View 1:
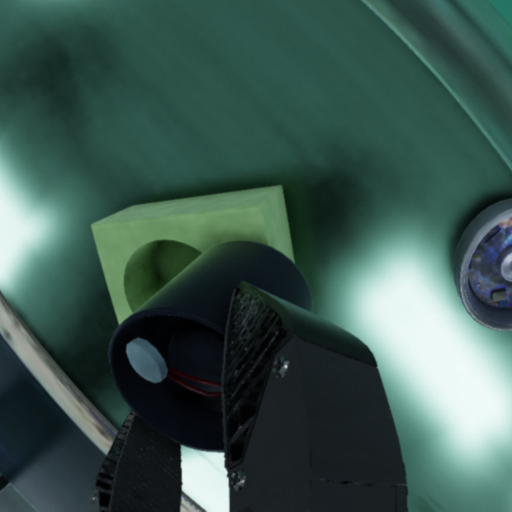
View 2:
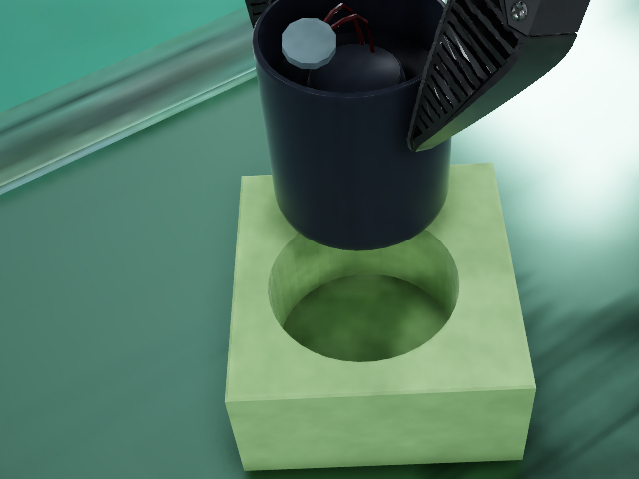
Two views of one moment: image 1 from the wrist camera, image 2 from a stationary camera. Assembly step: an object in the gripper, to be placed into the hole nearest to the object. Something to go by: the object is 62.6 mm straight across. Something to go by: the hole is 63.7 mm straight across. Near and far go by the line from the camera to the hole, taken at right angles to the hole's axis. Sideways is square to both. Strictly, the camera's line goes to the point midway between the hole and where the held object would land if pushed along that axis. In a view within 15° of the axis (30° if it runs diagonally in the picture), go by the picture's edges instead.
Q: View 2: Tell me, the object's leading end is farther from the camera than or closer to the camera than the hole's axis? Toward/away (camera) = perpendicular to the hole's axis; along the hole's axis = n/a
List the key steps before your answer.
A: View 2: leading end at [361, 188], hole at [362, 282]
View 1: leading end at [248, 300], hole at [174, 297]
Let g be the gap along the axis, d the offset away from view 2's camera, and s the offset to the right in view 2
s ≈ 1.3 mm
In view 2 it looks 34.0 mm out along the axis: 0.63 g + 0.78 d = 34.0
In view 1 it looks -23.8 mm out along the axis: 0.63 g - 0.63 d + 0.46 s = -23.8
Solving: g = 2.7 mm, d = 41.4 mm
So: Farther
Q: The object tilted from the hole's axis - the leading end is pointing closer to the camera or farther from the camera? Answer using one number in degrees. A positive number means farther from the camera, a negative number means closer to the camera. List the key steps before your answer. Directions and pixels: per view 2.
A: If it were straight, the object would be seen about 45° from end-on
It's seen about 44° from end-on
Its rear end leans 45 - 44 = 1° closer to the camera, so its leading end points farther from the camera
So: 1
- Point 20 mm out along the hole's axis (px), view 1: [156, 314]
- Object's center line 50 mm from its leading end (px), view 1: [207, 360]
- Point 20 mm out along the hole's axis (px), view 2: [360, 242]
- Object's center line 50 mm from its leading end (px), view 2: [356, 78]
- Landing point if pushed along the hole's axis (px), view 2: [361, 193]
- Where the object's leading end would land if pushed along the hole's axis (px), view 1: [250, 297]
